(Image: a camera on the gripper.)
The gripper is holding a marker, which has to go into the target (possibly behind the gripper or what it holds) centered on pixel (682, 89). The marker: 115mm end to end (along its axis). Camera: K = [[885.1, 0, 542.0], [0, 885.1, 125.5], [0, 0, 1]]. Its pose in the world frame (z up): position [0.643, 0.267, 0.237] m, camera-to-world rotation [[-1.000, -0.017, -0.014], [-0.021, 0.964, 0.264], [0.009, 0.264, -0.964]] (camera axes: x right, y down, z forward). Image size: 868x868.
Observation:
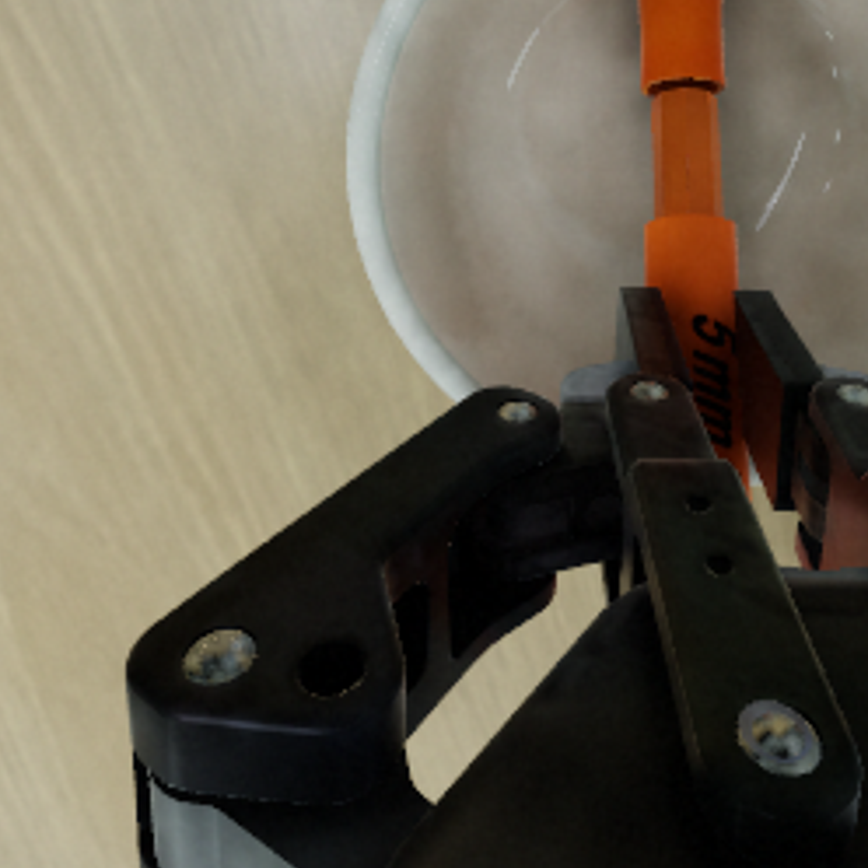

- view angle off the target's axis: 73 deg
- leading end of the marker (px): (684, 100)
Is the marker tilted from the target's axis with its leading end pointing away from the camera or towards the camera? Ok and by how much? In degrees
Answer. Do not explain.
6 deg away
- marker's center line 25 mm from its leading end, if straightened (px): (687, 219)
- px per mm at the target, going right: 4.8
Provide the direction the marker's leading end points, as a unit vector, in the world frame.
[-0.01, -0.80, -0.60]
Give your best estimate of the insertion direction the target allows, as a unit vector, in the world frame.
[0.00, -0.86, -0.50]
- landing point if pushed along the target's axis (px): (684, 89)
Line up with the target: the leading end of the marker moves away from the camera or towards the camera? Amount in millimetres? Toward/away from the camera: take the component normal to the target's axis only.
Unclear from this view: somewhere between 6.0 mm towards and 4.0 mm away. A closer look or another angle would help.
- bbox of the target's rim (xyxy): [647, 78, 718, 99]
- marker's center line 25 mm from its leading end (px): (688, 216)
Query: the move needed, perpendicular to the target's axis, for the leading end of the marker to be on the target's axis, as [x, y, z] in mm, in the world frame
[0.3, 0.1, -0.1]
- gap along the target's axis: 2.5 mm
